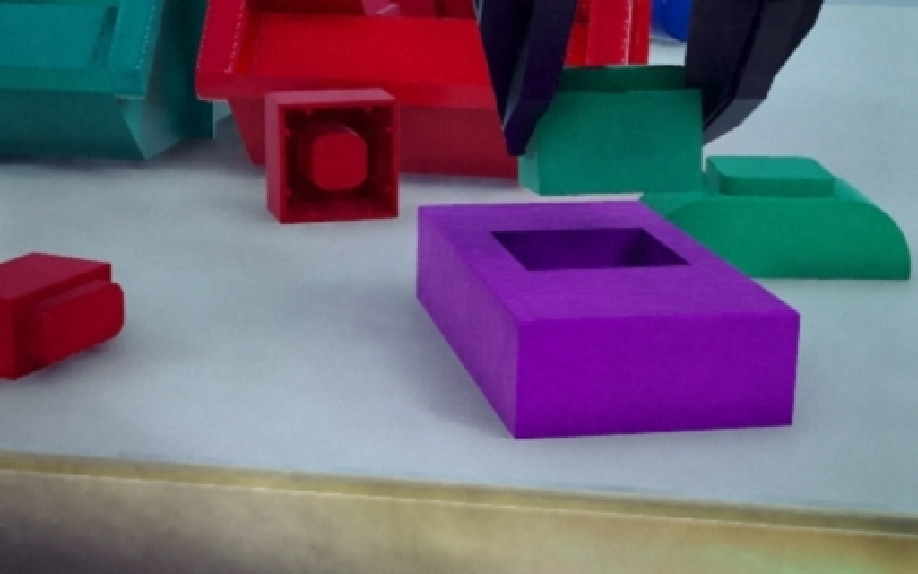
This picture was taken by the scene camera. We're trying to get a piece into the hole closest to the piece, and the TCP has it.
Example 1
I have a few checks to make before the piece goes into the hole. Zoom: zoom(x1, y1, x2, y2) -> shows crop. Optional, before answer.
zoom(410, 30, 790, 410)
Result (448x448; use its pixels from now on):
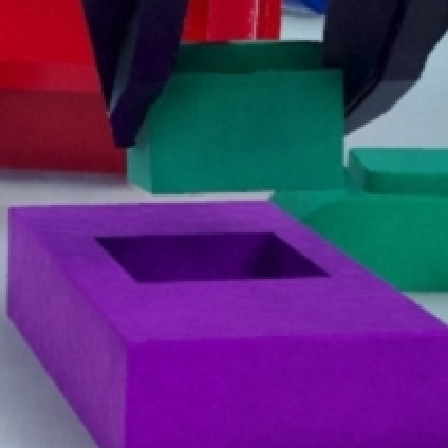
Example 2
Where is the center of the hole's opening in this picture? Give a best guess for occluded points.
(208, 256)
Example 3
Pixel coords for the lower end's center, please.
(231, 184)
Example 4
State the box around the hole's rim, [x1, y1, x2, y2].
[92, 231, 333, 283]
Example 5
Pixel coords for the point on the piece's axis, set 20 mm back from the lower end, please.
(229, 62)
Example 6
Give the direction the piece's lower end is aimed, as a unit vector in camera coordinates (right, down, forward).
[0.03, 0.99, 0.14]
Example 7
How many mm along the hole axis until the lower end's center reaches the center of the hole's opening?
10.9 mm
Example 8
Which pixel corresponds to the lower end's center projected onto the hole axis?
(211, 191)
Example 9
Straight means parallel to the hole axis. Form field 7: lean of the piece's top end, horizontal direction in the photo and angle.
Left, 3°
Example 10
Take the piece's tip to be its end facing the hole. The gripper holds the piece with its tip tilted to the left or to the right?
The tip is tilted to the right.
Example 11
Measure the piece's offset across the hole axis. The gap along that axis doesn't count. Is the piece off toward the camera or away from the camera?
away from the camera
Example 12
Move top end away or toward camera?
toward
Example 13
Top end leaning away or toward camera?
away
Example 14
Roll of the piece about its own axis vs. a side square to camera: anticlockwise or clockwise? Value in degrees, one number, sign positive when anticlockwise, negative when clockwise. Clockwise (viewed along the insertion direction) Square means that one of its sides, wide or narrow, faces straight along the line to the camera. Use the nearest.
10
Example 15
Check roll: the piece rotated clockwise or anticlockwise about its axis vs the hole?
clockwise
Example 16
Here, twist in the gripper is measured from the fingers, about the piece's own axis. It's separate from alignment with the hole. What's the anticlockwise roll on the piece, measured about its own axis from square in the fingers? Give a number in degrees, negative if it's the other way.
-6
